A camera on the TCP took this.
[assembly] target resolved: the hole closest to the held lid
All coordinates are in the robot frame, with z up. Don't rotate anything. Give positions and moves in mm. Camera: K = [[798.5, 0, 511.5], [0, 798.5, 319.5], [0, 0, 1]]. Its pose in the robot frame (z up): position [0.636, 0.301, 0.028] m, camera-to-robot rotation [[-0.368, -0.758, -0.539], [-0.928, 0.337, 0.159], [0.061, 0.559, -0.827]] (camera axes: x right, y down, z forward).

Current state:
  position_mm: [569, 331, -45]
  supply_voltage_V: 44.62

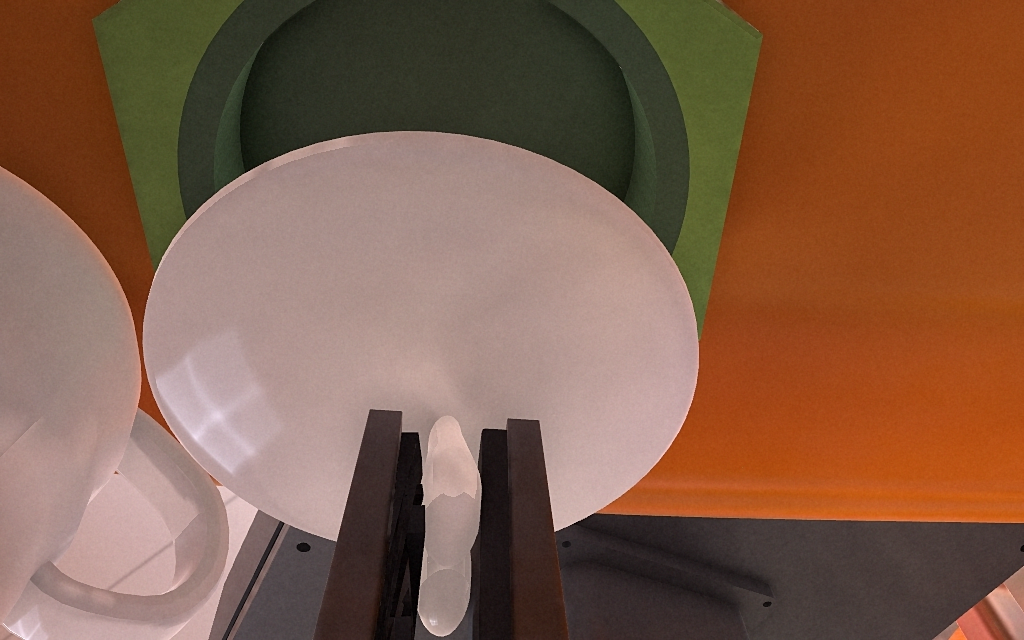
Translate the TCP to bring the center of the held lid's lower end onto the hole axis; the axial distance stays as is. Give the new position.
[576, 327, -45]

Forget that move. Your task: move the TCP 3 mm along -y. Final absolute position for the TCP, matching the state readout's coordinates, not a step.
[569, 328, -45]
